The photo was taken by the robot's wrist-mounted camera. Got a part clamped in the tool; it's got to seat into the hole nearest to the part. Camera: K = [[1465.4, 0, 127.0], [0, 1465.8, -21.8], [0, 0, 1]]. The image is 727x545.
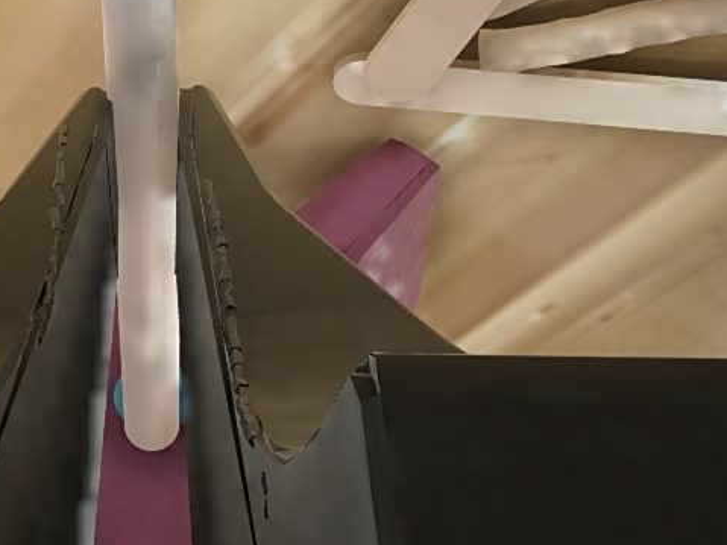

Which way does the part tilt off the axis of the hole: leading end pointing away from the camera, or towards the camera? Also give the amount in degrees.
4° away
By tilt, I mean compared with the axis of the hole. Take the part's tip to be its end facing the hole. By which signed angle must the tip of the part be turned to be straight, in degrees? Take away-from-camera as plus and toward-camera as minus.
-4°
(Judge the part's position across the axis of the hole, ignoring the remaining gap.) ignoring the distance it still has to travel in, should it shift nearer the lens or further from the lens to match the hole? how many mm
further from the lens, 6.2 mm
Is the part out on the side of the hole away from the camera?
No
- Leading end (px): (151, 426)
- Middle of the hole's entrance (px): (154, 395)
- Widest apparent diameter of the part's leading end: 55 px
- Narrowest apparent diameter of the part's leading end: 50 px
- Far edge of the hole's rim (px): (154, 366)
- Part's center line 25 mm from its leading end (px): (148, 318)
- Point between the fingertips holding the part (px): (143, 73)
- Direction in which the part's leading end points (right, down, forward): [0.03, 0.72, 0.70]
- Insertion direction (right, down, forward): [0.03, 0.76, 0.65]
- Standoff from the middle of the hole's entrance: 2.3 mm
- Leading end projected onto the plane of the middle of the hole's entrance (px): (152, 436)
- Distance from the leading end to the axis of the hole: 6.2 mm
